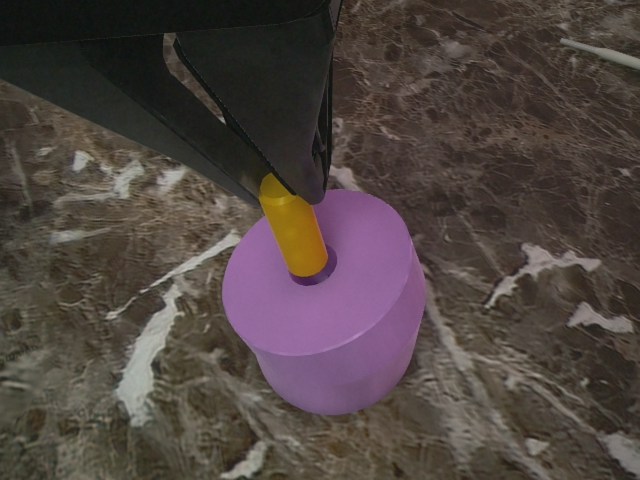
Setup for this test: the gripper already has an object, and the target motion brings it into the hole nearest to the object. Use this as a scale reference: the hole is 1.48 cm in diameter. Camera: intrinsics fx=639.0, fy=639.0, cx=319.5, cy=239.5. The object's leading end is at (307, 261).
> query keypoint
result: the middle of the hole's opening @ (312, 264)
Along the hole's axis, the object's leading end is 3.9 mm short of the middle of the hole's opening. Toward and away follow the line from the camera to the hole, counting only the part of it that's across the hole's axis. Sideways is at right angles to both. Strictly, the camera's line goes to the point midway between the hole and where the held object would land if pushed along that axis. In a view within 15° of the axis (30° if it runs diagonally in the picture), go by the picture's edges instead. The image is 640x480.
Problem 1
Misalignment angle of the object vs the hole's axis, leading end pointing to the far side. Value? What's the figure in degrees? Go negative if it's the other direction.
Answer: 3.1
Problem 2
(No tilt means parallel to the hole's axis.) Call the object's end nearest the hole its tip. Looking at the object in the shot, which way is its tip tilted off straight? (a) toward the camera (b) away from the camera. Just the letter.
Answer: b
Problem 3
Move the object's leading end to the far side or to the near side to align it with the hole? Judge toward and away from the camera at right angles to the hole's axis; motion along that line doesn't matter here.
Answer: Far side
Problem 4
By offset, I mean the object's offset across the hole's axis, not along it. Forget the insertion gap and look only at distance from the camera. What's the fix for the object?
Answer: Move it away from the camera.
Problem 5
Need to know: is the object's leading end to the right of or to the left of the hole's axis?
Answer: Left
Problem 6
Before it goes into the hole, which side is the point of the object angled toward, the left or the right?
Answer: It's angled toward the left.
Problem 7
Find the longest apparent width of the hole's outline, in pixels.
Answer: 52 px
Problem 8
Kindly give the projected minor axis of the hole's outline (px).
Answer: 39 px
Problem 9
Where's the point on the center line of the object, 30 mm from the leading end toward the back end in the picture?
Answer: (281, 189)
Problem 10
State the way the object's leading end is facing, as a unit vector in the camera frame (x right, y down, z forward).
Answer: [0.20, 0.61, 0.76]
